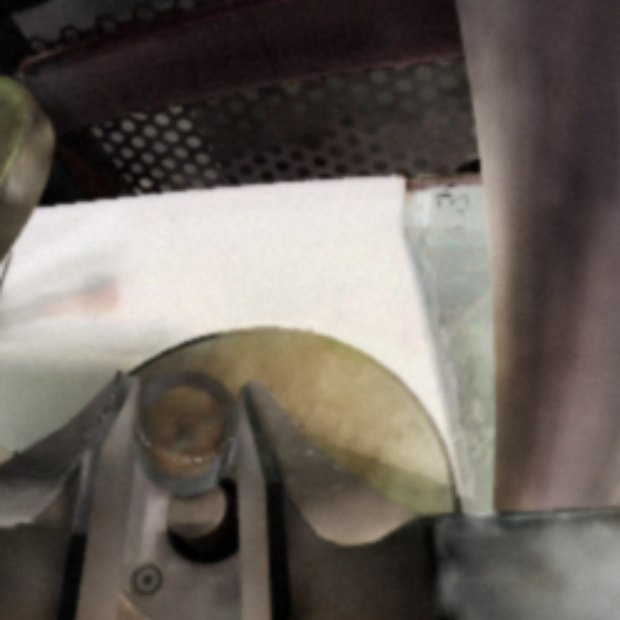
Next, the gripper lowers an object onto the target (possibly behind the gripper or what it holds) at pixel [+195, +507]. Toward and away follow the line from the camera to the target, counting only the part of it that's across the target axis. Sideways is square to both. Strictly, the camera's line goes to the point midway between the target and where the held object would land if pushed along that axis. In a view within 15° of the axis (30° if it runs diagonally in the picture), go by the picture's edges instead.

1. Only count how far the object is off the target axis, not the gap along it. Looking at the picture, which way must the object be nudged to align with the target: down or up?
Down

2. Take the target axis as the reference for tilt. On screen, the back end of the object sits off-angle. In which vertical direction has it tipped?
Up

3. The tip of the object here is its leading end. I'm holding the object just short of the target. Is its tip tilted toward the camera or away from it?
Away from the camera.

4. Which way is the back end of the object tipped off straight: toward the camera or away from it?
The back end is tipped toward the camera.

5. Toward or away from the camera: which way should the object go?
Away from the camera

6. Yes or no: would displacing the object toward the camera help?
No

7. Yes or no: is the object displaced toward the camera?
Yes
